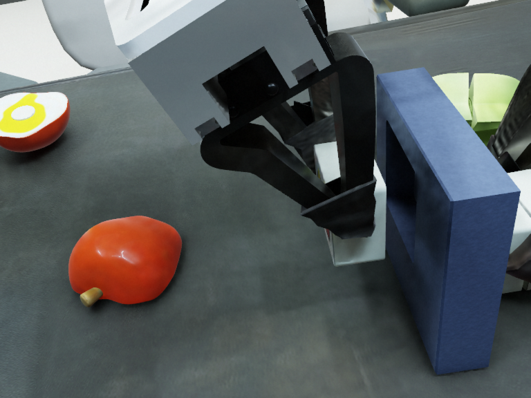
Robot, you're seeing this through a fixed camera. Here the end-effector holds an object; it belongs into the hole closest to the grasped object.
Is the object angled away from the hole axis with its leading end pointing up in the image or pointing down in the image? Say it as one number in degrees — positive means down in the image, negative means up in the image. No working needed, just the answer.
1
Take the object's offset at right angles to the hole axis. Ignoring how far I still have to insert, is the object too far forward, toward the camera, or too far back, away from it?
It's too far back.
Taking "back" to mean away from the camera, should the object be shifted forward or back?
forward
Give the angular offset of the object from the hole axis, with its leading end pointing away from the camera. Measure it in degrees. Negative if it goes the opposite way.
0
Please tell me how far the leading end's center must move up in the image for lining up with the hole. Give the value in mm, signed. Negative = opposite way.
1
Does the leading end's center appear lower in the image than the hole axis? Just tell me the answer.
Yes
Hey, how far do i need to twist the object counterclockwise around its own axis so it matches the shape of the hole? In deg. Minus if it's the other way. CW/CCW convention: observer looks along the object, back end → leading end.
-1
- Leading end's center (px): [374, 197]
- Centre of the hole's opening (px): [399, 190]
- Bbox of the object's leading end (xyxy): [364, 135, 387, 261]
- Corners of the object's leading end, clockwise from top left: [364, 135], [387, 185], [385, 261], [364, 206]
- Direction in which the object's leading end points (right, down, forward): [0.99, -0.14, 0.00]
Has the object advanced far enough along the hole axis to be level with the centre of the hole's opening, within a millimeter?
No
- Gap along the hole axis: 10 mm
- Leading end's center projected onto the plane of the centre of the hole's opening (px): [398, 193]
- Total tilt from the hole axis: 1 degree
